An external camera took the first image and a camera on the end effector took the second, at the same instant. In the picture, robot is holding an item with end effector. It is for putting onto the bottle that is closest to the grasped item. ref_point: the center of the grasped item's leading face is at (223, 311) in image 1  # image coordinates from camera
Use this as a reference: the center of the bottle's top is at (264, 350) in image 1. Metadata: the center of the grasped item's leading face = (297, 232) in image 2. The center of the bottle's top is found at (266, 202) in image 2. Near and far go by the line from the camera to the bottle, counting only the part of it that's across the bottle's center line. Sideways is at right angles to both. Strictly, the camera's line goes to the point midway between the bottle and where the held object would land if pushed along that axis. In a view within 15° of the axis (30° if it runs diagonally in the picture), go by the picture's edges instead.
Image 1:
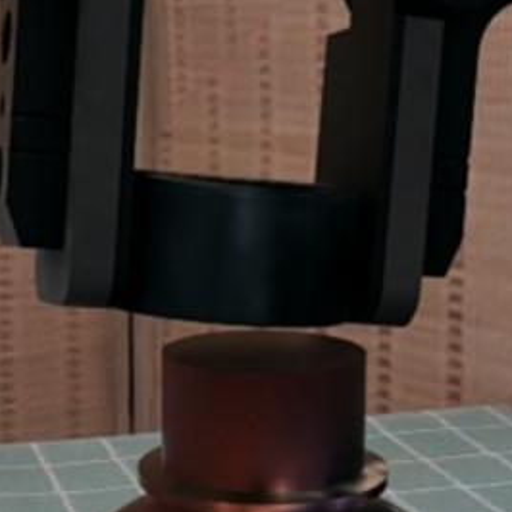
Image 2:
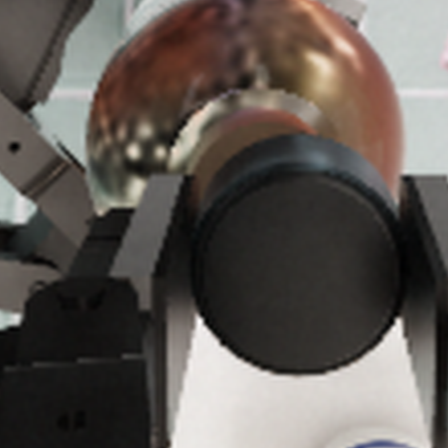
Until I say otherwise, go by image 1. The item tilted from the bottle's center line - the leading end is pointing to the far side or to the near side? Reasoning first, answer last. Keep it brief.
If it were straight, the item would be seen about 79° from end-on
It's seen about 84° from end-on
Its rear end leans 84 - 79 = 5° to the far side, so its leading end points to the near side
Answer: near side

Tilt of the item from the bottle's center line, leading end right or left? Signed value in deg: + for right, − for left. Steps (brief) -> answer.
Leading end at (223, 311)
10 mm back along its center line: (229, 230)
If it were straight, that would be at (223, 230)
The difference has a component of 6.1 px right
At about 8.17 px/mm, that's 6.1 / 8.17 = 0.7 mm
Its rear end leans asin(0.7 / 10) = 4° that way, so its leading end points left
Answer: -4

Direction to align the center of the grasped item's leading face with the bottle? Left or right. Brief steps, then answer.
Leading end at (223, 311), bottle at (264, 350)
Gap along the axis ≈ 4.4 mm
Pushed straight on, it lands at (222, 346)
Its miss has a component of 41.4 px left
Scale that way ≈ 8.14 px/mm
Offset = 41.4 / 8.14 = 5.1 mm
Answer: right

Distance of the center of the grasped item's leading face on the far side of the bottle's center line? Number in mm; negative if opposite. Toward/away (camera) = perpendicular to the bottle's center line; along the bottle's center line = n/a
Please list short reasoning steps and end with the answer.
Image 1: leading end at (223, 311), bottle at (264, 350)
Image 2: leading end at (297, 232), bottle at (266, 202)
Let g be the gap along the axis, d the offset away from image 1's camera, and s the offset to the right in image 1
s ≈ -5.1 mm
In image 1 it looks 4.7 mm out along the axis: 0.98 g + 0.22 d = 4.7
In image 2 it looks 5.6 mm out along the axis: 0.26 g + 0.78 d - 0.57 s = 5.6
Solving: g = 4.3 mm, d = 2.0 mm
Answer: 2.0
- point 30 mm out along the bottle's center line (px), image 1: (266, 104)
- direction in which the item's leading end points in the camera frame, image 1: [-0.08, 0.99, 0.07]
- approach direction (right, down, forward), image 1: [-0.01, 0.99, 0.16]
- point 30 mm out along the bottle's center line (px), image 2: (287, 263)
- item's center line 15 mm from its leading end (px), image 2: (299, 271)
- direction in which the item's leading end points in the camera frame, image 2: [0.01, -0.10, 1.00]
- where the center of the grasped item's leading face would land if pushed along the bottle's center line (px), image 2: (294, 224)

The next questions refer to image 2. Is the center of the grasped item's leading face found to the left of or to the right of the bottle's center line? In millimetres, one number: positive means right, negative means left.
2.8

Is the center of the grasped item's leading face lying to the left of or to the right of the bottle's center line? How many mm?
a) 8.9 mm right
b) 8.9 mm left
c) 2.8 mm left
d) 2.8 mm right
d
